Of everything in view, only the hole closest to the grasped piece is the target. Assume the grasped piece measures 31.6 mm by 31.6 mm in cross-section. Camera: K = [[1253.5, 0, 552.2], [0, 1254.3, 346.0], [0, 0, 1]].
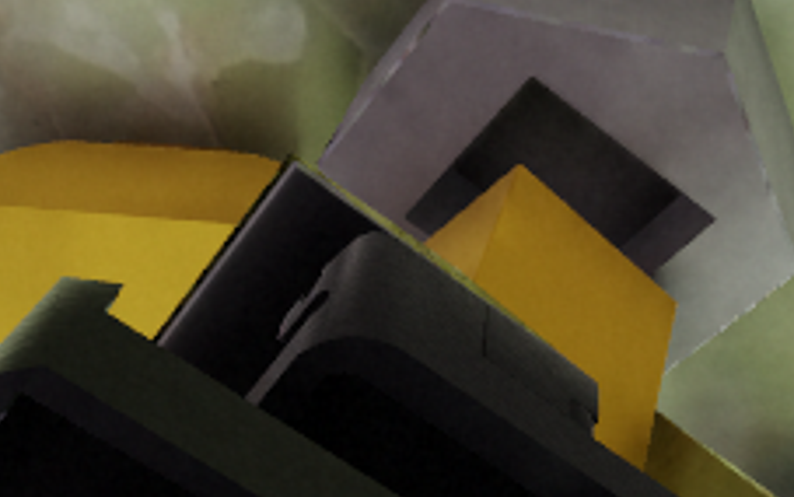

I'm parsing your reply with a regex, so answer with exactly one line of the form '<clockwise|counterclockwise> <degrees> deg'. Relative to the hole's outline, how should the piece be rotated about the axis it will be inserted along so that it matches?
counterclockwise 5.4 deg

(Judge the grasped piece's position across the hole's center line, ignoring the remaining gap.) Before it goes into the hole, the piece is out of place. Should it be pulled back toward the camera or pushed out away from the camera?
Pulled back

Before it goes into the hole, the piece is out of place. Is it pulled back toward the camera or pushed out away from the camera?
Pushed out
